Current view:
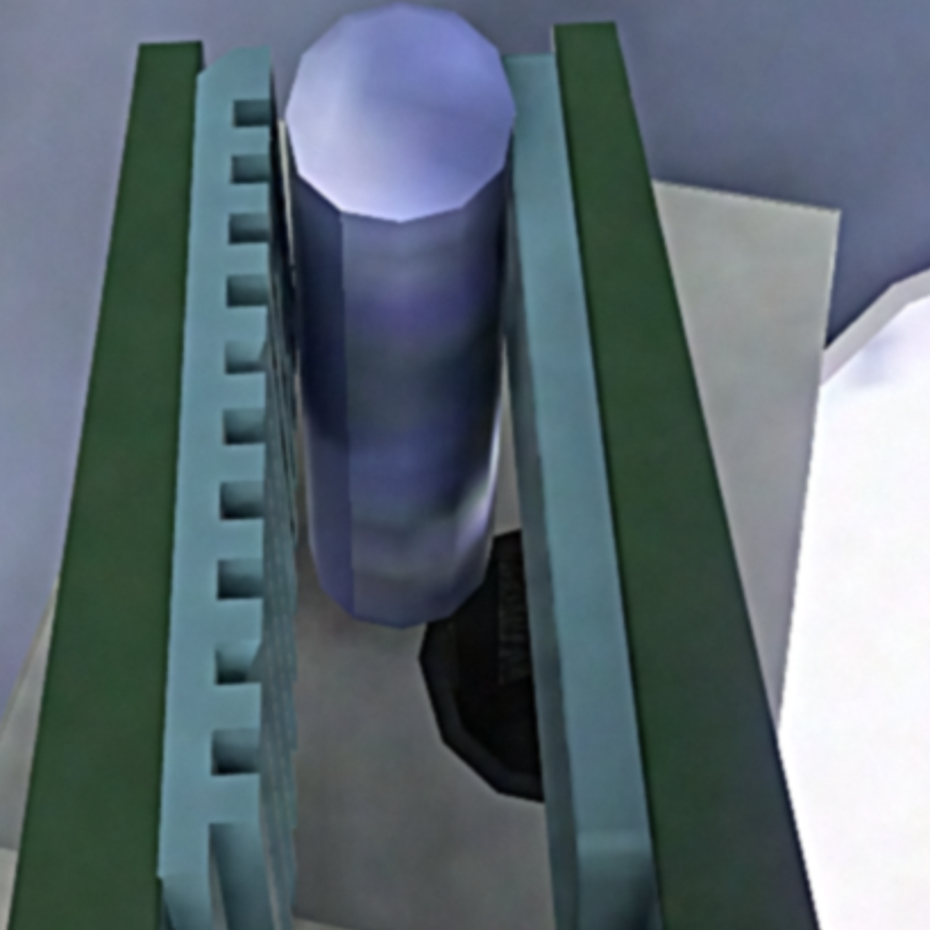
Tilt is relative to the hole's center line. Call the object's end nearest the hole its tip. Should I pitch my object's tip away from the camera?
No.

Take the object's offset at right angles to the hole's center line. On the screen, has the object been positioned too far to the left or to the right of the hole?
It has been positioned too far to the left.

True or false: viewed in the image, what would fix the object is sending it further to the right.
True

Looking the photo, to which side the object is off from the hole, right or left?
Left
